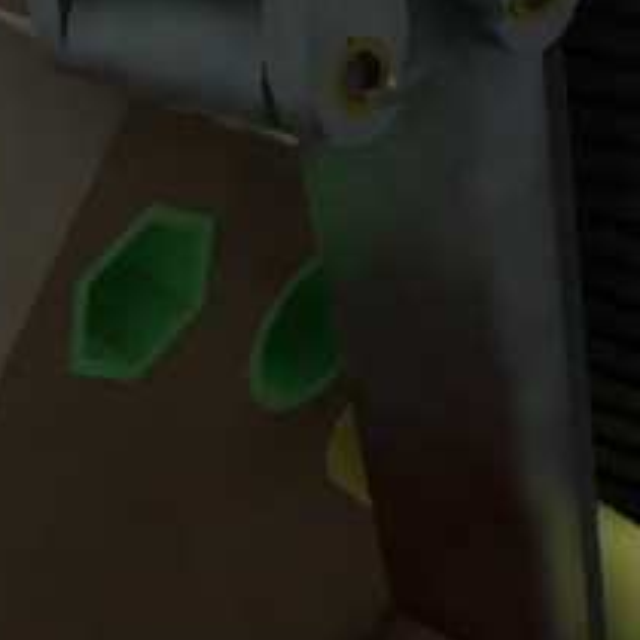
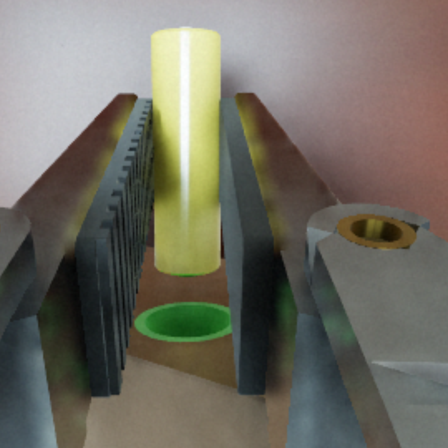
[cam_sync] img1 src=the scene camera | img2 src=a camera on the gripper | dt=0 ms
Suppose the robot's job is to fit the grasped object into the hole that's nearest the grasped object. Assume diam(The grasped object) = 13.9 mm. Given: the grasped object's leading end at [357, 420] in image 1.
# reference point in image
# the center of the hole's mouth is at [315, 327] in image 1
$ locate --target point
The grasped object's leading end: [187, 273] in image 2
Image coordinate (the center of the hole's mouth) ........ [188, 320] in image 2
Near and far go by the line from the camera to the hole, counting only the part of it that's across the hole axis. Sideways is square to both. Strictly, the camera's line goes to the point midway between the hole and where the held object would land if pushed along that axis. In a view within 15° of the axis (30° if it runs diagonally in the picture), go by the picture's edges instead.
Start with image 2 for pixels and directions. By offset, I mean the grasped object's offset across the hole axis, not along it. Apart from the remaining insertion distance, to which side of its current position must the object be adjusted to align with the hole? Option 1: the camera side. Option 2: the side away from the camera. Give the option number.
1
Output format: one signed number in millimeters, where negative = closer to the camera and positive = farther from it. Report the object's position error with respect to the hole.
9
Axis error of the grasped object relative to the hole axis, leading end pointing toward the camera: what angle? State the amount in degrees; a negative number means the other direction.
0
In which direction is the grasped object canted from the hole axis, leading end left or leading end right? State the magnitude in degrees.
1° left
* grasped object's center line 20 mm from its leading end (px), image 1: [504, 520]
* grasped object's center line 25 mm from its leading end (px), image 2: [186, 157]
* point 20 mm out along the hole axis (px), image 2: [185, 222]
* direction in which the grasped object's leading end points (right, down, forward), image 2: [0.00, 0.98, 0.17]
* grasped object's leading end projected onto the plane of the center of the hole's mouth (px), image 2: [188, 304]
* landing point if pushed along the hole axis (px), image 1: [310, 390]
